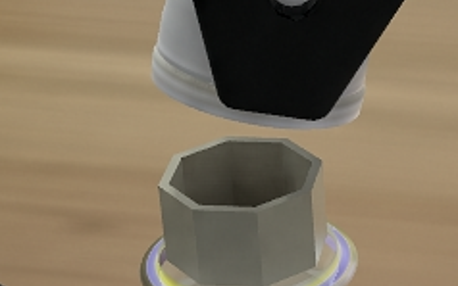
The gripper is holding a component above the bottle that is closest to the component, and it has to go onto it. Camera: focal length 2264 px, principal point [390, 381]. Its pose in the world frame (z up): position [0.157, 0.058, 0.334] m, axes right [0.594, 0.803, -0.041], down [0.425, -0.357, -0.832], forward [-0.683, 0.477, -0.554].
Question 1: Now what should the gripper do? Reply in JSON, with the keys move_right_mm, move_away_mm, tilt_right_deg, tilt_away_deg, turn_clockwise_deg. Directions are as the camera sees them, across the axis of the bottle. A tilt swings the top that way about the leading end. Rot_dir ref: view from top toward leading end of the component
{"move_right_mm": -3.1, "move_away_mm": 0.5, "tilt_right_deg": -14, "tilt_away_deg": -8, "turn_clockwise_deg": 0}
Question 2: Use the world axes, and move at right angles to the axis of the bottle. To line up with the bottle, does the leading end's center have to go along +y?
no
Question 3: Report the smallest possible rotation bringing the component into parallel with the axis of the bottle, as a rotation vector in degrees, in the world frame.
[16, -1, 0]
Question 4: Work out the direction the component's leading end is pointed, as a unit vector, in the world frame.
[-0.01, -0.28, -0.96]
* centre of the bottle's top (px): [240, 173]
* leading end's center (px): [256, 91]
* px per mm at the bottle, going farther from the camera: 3.3
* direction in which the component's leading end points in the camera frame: [-0.19, 0.89, 0.41]
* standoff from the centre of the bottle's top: 13 mm
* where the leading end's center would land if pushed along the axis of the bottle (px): [262, 172]
